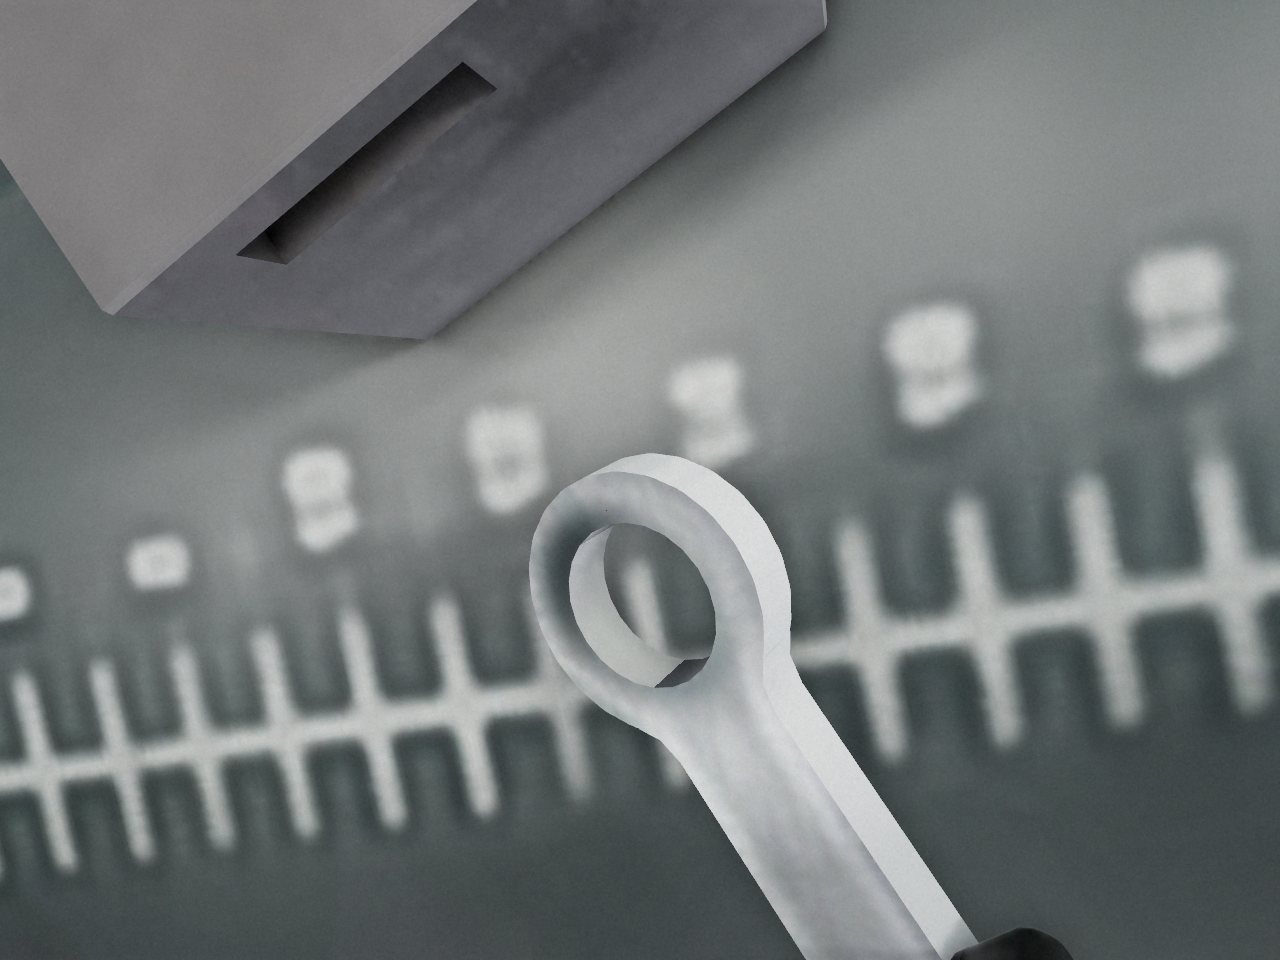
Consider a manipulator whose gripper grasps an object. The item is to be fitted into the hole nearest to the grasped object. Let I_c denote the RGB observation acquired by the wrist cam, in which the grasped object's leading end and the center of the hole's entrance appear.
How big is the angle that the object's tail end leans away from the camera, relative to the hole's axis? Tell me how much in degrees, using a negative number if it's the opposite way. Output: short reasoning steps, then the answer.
Leading end at (583, 478)
30 mm back along its center line: (861, 902)
If it were straight, that would be at (867, 894)
The difference has a component of 3.1 px nearer to the camera
At about 7.04 px/mm, that's 3.1 / 7.04 = 0.4 mm
Its tail end leans asin(0.4 / 30) = 1° that way, so its leading end points further from the camera
So: -1

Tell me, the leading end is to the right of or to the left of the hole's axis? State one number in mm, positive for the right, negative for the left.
0.2

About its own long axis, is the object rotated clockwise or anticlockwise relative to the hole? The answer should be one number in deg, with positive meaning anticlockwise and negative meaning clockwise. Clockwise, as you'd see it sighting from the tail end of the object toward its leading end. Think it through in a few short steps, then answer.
Across its leading end, its midline runs from (537, 512) to (632, 441)
Matched to the hole, that would run from (525, 518) to (643, 437)
So it's rolled about 21° anticlockwise
So: 21

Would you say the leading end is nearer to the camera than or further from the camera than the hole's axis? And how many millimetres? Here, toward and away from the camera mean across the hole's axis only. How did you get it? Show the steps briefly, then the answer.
Leading end at (583, 478), hole at (367, 170)
Gap along the axis ≈ 21.9 mm
Pushed straight in, it lands at (381, 184)
Its miss has a component of 18.9 px further from the camera
Scale that way ≈ 6.94 px/mm
Offset = 18.9 / 6.94 = 2.7 mm
So: further, 2.7 mm
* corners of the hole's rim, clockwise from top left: (235, 255), (462, 61), (497, 88), (286, 264)
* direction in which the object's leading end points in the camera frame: [-0.55, -0.83, 0.05]
